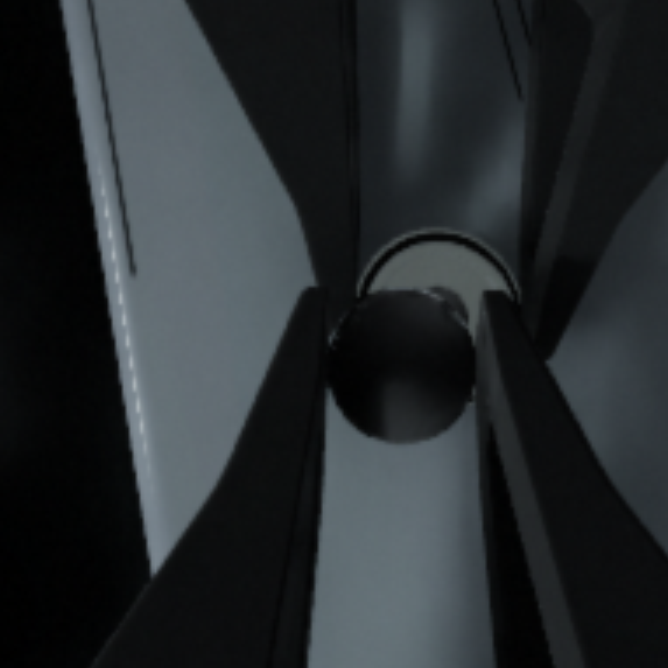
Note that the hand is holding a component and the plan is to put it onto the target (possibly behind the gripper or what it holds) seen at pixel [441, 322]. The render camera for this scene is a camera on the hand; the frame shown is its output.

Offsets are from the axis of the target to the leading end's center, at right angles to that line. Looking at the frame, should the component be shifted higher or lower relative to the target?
Higher

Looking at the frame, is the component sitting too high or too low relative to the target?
Too low

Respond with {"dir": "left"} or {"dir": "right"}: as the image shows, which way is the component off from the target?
{"dir": "left"}
